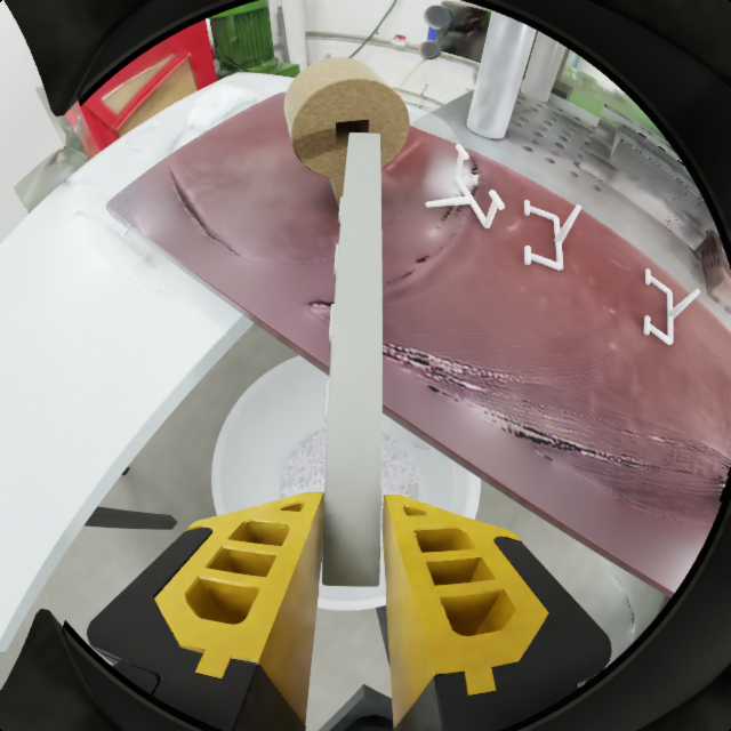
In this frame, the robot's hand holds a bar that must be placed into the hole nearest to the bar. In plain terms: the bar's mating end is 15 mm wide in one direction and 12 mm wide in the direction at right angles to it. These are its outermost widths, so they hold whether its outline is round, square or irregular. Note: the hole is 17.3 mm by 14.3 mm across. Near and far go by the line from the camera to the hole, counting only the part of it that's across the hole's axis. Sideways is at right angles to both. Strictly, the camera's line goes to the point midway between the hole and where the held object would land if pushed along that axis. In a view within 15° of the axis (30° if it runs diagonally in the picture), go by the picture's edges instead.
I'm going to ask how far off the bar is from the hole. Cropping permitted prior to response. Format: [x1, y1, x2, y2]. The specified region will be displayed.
[310, 90, 430, 210]
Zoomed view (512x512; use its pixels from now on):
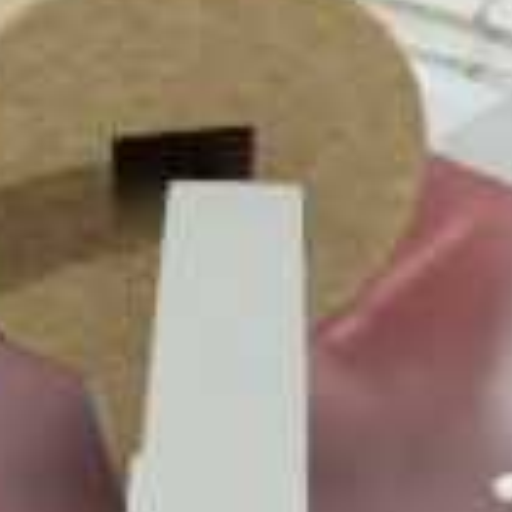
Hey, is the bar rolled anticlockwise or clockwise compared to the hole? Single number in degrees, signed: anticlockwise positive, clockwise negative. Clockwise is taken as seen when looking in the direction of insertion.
0.0
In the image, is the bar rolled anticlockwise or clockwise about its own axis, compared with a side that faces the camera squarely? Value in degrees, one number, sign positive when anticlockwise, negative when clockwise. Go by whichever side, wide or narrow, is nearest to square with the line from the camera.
-0.1
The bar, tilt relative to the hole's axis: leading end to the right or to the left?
right
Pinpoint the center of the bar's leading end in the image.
[233, 221]
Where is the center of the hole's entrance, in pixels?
[182, 179]
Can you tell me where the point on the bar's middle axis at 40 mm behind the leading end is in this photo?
[225, 432]
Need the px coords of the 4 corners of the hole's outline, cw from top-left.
[111, 138], [253, 124], [249, 220], [114, 235]
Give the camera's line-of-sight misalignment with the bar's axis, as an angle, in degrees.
32.4 degrees
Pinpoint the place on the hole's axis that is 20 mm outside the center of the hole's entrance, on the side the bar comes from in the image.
[223, 256]
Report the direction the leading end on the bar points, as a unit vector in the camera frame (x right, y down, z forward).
[0.02, -0.93, 0.37]
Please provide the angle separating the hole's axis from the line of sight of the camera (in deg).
30.8 degrees
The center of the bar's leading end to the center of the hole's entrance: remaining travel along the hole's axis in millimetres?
13.0 mm
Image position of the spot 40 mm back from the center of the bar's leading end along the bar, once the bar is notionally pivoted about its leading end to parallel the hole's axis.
[336, 412]
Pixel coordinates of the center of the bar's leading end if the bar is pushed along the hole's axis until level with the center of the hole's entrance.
[206, 173]
